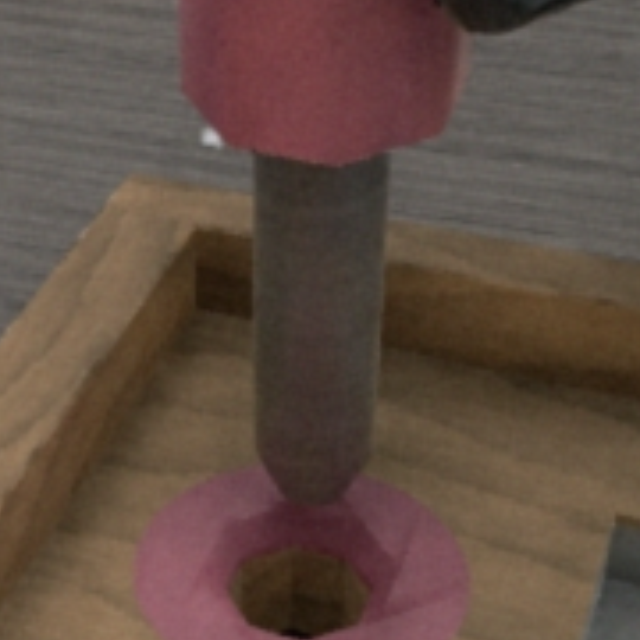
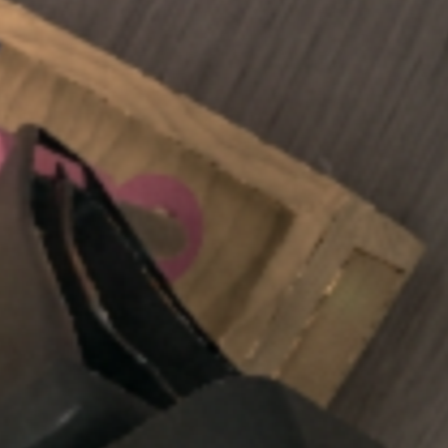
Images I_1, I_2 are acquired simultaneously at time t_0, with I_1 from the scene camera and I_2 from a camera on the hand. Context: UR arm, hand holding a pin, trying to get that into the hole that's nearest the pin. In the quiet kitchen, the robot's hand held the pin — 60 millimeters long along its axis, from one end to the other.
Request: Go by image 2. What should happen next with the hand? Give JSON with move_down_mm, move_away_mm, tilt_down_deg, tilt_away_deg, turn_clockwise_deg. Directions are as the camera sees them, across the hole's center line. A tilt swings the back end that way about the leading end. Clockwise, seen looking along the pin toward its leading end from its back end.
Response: {"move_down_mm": -0.5, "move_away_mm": 6.9, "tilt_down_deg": 0, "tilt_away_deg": -5, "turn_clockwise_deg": 0}
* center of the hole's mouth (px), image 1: (299, 570)
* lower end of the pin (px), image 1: (312, 481)
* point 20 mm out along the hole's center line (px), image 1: (308, 325)
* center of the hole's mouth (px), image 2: (149, 230)
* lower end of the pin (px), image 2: (176, 241)
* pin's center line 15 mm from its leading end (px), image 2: (134, 228)
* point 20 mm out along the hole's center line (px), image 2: (97, 215)
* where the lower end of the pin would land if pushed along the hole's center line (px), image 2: (180, 243)
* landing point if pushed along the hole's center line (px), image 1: (311, 501)
